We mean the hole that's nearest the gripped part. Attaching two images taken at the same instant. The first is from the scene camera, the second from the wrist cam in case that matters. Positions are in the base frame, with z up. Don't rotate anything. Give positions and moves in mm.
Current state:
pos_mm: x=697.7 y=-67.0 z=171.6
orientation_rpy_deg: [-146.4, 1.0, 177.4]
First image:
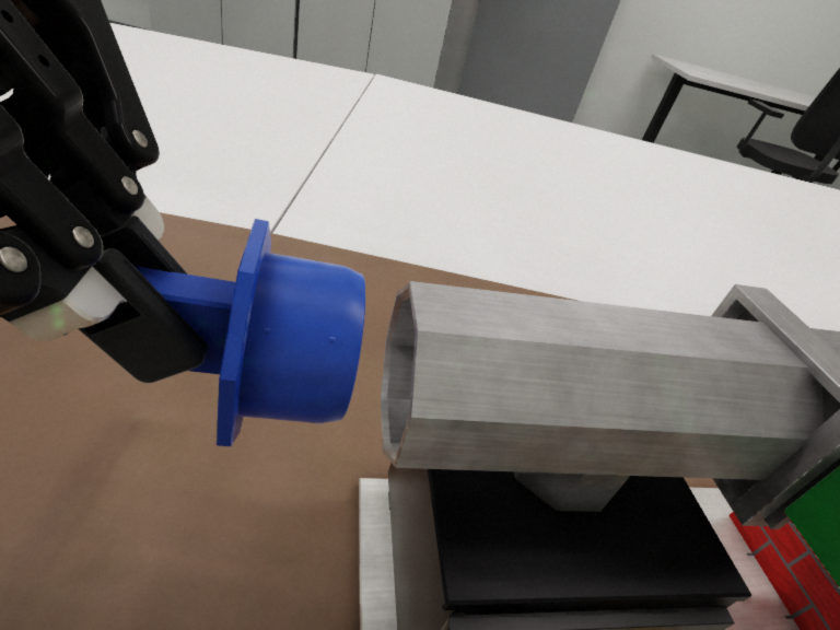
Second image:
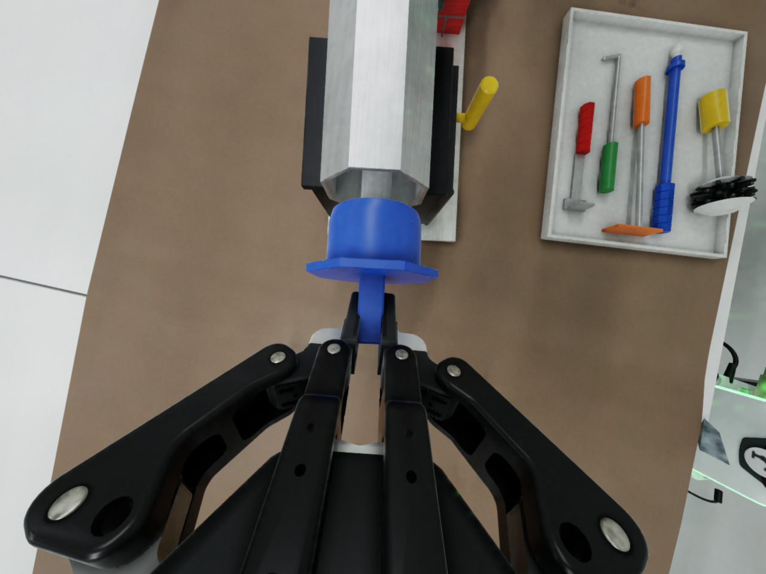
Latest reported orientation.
[-146.4, 1.0, 177.4]

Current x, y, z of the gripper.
x=697.7 y=-67.0 z=171.6
